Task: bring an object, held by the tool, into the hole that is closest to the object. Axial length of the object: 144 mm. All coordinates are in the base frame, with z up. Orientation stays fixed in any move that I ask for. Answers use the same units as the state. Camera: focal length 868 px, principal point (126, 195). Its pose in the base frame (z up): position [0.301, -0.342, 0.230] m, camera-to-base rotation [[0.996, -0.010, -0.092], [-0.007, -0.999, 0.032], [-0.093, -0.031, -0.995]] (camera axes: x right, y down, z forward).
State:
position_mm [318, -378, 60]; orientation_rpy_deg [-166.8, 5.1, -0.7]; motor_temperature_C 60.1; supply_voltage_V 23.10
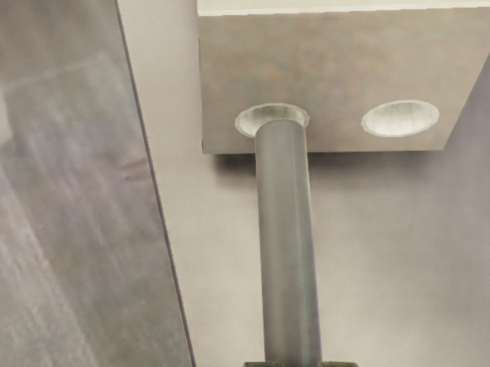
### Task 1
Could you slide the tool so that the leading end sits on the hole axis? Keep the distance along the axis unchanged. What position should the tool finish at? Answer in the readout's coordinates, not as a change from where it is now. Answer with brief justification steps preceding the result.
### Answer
Now at [318, -378, 60]
Move by [-2, 1, 1]
x: 318 - 2 = 316
y: -378 + 1 = -377
z: 60 + 1 = 61
Answer: [316, -377, 61]
